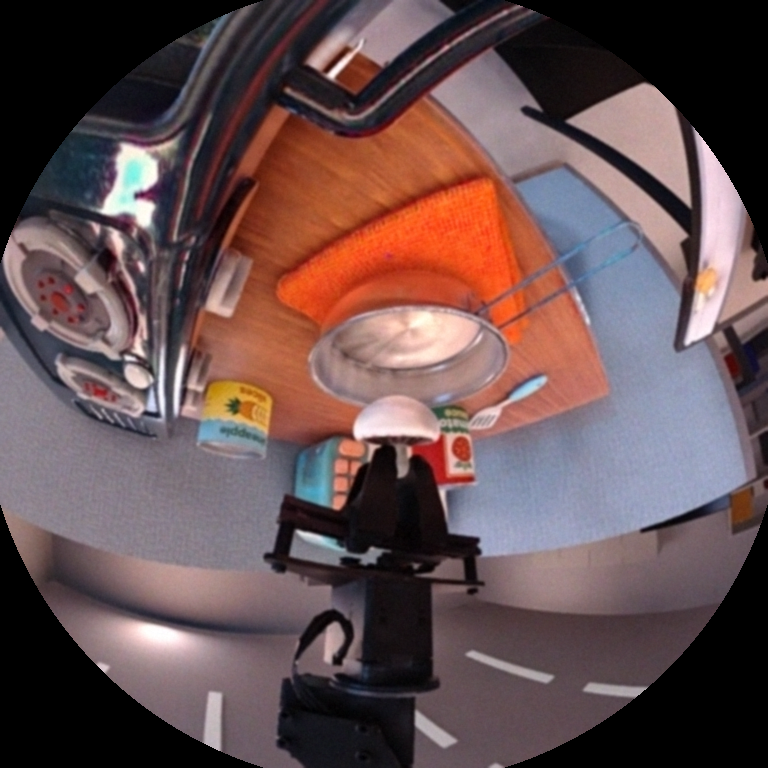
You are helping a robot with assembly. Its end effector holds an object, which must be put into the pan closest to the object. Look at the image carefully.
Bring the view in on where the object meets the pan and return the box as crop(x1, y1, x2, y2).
crop(240, 220, 590, 570)
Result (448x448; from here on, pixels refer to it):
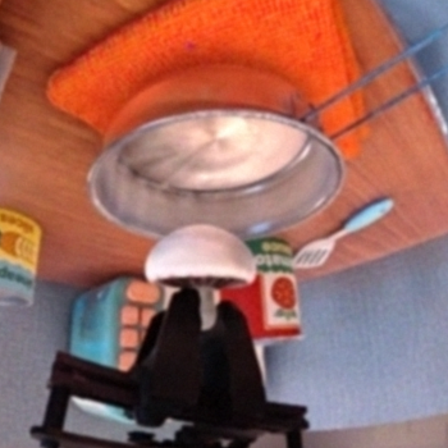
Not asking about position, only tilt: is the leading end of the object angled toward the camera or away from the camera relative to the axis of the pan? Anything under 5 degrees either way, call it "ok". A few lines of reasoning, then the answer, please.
If it were straight, the object would be seen about 66° from end-on
It's seen about 73° from end-on
Its back end leans 73 - 66 = 7° away from the camera, so its leading end points toward the camera
=> toward
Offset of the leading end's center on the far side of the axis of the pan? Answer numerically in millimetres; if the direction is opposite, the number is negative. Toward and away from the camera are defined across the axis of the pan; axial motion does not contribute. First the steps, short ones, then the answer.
Leading end at (201, 226), pan at (215, 197)
Gap along the axis ≈ 4.6 mm
Pushed straight in, it lands at (200, 216)
Its miss has a component of 17.7 px away from the camera
Scale that way ≈ 1.1 px/mm
Offset = 17.7 / 1.1 = 16.1 mm
=> 16.1
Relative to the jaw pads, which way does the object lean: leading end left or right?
left
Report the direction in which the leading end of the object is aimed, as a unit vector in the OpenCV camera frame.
[0.02, -0.94, 0.33]
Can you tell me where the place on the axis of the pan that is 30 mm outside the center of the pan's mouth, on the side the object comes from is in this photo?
(220, 272)
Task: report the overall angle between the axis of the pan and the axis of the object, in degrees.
7 degrees
